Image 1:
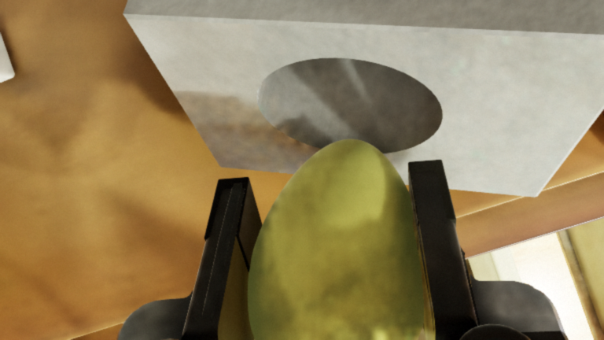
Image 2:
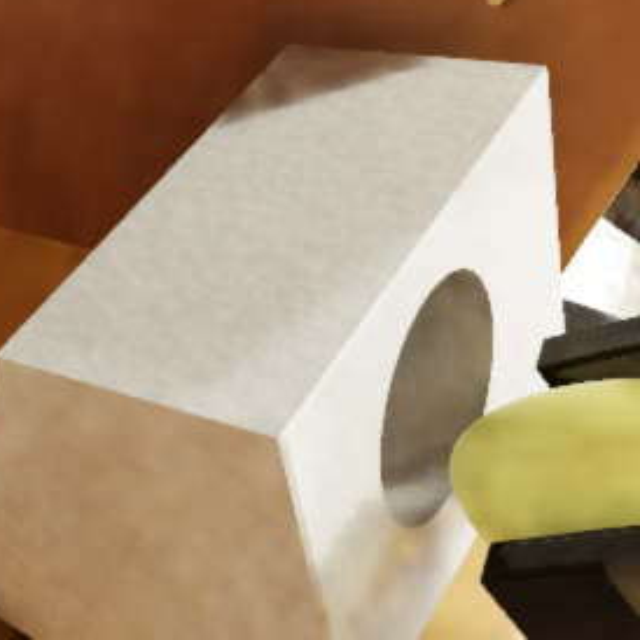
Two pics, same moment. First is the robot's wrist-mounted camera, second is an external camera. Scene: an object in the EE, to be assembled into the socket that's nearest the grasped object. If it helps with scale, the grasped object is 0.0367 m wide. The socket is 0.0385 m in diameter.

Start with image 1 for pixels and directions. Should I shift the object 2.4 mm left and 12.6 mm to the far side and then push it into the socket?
No. That move goes the wrong way. Shift the object 2.4 mm left and 12.6 mm to the near side. Then guide it straight in.

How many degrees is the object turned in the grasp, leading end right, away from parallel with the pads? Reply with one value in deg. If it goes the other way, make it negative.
+9
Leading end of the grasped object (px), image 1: (354, 142)
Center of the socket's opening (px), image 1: (347, 113)
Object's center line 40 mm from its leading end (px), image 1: (333, 320)
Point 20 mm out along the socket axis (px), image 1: (334, 202)
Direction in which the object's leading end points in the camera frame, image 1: [0.15, -0.91, 0.39]
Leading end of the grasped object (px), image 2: (453, 456)
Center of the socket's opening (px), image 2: (440, 399)
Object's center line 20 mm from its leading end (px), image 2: (589, 493)
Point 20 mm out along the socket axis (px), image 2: (581, 434)
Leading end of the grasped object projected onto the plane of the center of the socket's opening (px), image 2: (452, 456)
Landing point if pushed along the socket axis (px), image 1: (354, 142)
